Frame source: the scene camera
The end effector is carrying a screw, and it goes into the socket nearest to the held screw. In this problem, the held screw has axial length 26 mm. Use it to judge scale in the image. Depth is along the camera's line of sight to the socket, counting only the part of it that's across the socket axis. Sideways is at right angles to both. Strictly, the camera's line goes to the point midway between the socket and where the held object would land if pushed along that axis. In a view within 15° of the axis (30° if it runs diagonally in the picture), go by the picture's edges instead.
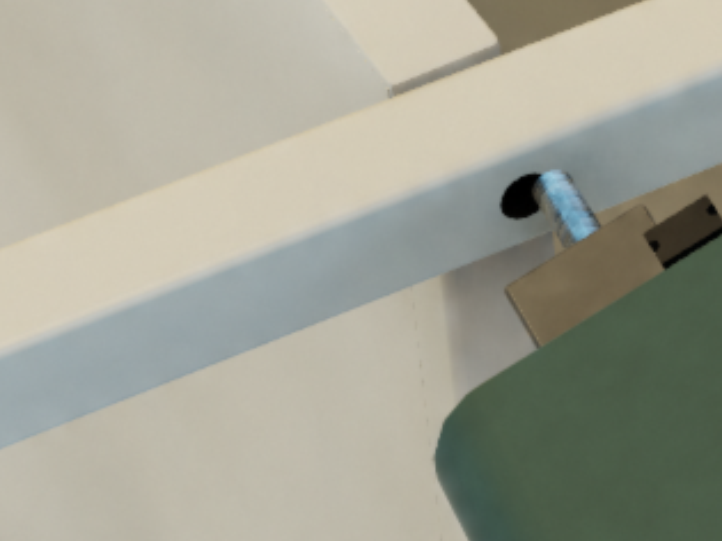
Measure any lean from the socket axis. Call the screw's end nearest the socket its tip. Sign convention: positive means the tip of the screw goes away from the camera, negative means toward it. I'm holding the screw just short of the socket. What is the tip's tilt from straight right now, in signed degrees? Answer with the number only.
8
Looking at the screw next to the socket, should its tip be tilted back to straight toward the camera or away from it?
Its tip should be tilted back toward the camera.
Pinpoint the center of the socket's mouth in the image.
[525, 196]
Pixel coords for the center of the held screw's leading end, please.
[550, 184]
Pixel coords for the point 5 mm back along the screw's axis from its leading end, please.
[566, 209]
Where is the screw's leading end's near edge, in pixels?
[540, 171]
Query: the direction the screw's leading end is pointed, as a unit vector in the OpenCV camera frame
[-0.38, -0.56, 0.74]
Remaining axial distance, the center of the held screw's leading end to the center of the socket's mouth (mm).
0.6 mm
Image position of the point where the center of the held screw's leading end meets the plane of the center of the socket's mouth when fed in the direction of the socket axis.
[548, 181]
